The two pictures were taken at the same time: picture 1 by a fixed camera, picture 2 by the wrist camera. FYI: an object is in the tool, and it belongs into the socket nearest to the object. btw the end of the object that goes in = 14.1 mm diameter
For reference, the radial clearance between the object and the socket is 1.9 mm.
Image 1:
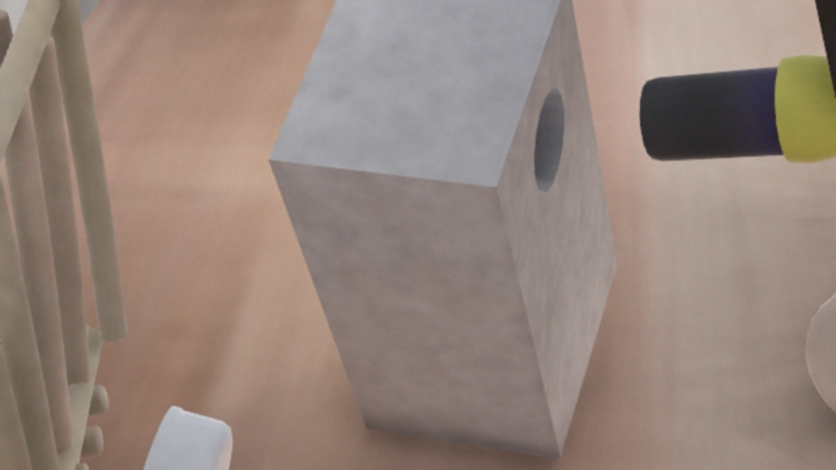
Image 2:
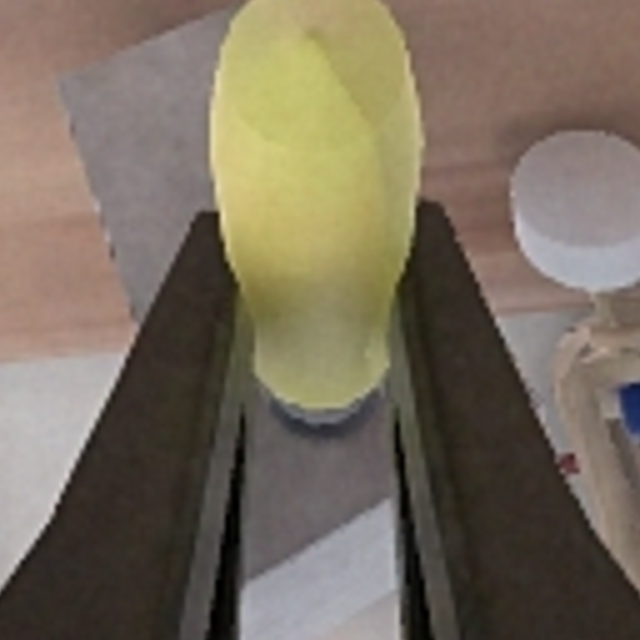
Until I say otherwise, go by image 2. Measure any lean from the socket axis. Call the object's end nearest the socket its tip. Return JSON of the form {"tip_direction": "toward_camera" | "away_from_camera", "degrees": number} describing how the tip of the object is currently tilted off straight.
{"tip_direction": "away_from_camera", "degrees": 11}
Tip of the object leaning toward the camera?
No
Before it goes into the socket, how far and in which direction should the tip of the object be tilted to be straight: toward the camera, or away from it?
11° toward the camera
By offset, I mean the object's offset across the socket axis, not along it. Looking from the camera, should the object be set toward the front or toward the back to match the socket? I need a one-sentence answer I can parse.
It should be set toward the back.
